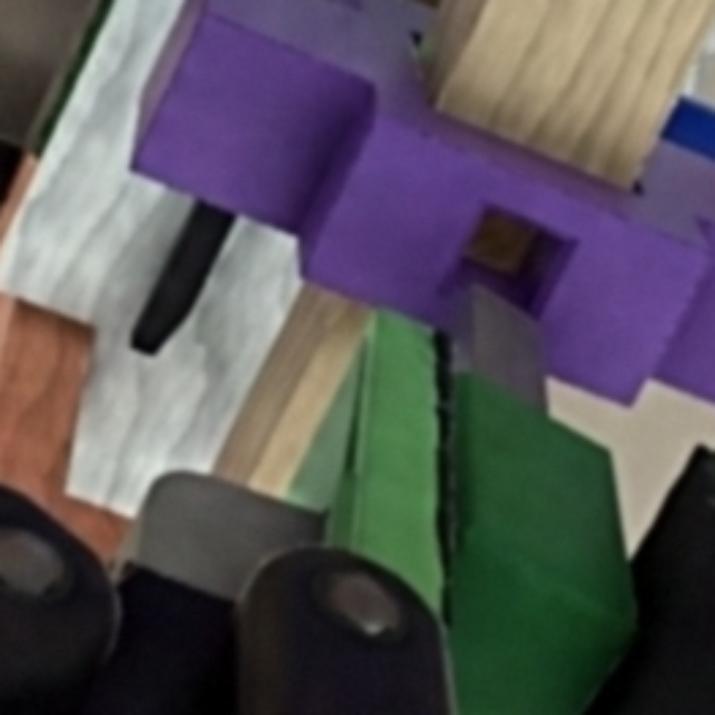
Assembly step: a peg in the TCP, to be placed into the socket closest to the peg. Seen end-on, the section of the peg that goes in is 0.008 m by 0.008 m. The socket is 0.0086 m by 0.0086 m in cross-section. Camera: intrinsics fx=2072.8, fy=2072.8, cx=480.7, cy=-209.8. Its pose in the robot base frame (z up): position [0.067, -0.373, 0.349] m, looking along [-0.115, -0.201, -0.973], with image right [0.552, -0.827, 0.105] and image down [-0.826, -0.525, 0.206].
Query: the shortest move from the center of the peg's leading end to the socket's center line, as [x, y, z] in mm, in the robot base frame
[4.3, -0.4, 0.0]

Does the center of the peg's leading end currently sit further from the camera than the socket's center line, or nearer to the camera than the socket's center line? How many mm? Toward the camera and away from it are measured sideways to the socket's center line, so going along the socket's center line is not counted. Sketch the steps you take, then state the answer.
Leading end at (482, 316), socket at (507, 266)
Gap along the axis ≈ 3.4 mm
Pushed straight in, it lands at (478, 300)
Its miss has a component of 25.5 px further from the camera
Scale that way ≈ 9.6 px/mm
Offset = 25.5 / 9.6 = 2.7 mm
Answer: Further, 2.7 mm

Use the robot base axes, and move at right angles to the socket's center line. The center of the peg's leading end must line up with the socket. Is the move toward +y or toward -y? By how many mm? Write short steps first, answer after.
Move to the right ≈ 3.5 mm, along [0.73, -0.68, 0.00]
Move further from the camera ≈ -2.7 mm, along [-0.68, -0.73, 0.00]
y: 3.5 × -0.68 + -2.7 × -0.73 = -0.4 mm
Answer: -y, 0.4 mm

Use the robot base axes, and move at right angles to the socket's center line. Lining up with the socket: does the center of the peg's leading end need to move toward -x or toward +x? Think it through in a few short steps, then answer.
Move to the right ≈ 3.5 mm, along [0.73, -0.68, 0.00]
Move further from the camera ≈ -2.7 mm, along [-0.68, -0.73, 0.00]
x: 3.5 × 0.73 + -2.7 × -0.68 = 4.4 mm
Answer: +x

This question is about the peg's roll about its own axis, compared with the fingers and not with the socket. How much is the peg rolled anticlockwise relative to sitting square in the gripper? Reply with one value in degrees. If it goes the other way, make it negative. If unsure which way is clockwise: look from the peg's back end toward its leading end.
-7

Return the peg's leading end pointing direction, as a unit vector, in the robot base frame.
[0.06, -0.06, -1.00]

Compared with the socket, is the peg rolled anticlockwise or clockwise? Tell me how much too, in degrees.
Clockwise, 7°

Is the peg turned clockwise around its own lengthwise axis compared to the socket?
Yes

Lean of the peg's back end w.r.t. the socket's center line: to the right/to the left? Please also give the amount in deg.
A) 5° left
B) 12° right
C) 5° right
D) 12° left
A

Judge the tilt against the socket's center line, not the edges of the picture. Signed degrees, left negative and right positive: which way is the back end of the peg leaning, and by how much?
-5°

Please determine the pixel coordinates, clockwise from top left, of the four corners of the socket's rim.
(484, 206), (571, 242), (529, 325), (442, 290)

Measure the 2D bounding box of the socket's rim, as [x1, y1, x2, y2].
[442, 206, 571, 325]

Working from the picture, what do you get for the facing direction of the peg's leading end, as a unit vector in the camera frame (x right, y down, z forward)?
[-0.02, -0.22, 0.97]

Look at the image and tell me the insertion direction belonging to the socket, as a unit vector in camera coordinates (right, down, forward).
[-0.11, -0.21, 0.97]

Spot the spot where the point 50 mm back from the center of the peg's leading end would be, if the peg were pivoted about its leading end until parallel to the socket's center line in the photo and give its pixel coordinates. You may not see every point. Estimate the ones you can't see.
(557, 634)
